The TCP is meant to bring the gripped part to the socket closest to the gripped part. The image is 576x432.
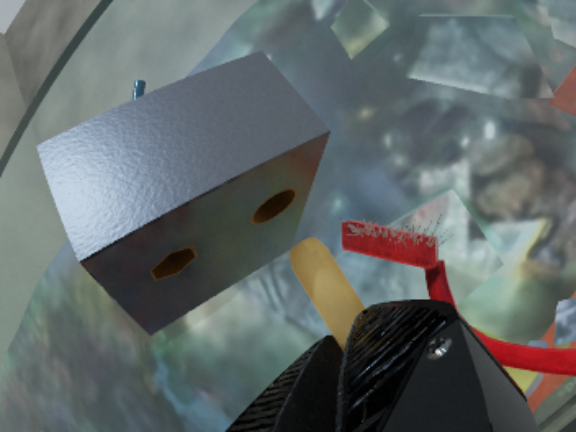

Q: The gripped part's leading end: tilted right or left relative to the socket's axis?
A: right
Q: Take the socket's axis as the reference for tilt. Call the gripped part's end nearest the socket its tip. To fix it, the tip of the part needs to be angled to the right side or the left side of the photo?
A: It needs to be angled to the left side.
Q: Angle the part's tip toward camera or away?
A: toward
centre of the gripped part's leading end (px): (302, 246)
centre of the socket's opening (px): (274, 207)
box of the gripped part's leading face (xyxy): [287, 236, 317, 256]
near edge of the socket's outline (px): (268, 199)
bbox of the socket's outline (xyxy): [252, 189, 295, 223]
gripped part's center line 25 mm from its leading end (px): (343, 312)
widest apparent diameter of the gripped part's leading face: 34 px
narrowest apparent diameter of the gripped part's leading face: 10 px
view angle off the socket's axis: 70°
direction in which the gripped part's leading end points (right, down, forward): [-0.54, -0.78, 0.32]
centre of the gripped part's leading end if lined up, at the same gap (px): (303, 246)
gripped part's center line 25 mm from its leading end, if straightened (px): (350, 308)
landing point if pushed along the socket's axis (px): (273, 207)
